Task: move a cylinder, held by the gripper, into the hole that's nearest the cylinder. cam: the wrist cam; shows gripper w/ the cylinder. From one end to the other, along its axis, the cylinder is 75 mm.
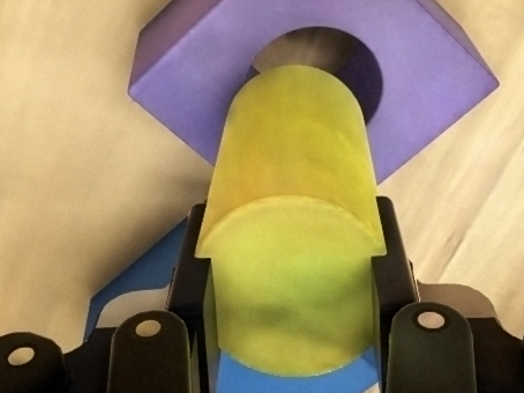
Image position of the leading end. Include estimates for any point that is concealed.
(294, 129)
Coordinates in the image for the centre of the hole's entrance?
(313, 89)
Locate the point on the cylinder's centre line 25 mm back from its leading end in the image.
(293, 170)
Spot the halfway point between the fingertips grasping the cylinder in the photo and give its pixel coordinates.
(293, 241)
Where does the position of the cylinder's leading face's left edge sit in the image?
(227, 140)
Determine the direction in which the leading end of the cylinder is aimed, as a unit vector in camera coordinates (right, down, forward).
[0.07, -0.24, 0.97]
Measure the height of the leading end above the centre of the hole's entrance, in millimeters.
7.1
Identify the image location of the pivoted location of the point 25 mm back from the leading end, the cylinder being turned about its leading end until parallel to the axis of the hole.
(303, 183)
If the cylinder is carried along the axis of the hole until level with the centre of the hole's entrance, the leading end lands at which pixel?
(292, 116)
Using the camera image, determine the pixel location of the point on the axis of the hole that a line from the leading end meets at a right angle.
(316, 102)
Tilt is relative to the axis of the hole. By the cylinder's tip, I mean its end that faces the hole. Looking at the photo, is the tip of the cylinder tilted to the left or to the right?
To the right.
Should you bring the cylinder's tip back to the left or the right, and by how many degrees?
The left, 4°
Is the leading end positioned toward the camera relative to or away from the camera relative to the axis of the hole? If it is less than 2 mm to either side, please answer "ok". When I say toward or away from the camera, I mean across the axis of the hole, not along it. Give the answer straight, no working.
Away
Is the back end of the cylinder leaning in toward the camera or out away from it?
toward
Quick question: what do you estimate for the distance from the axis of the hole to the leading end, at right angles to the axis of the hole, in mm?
10.2
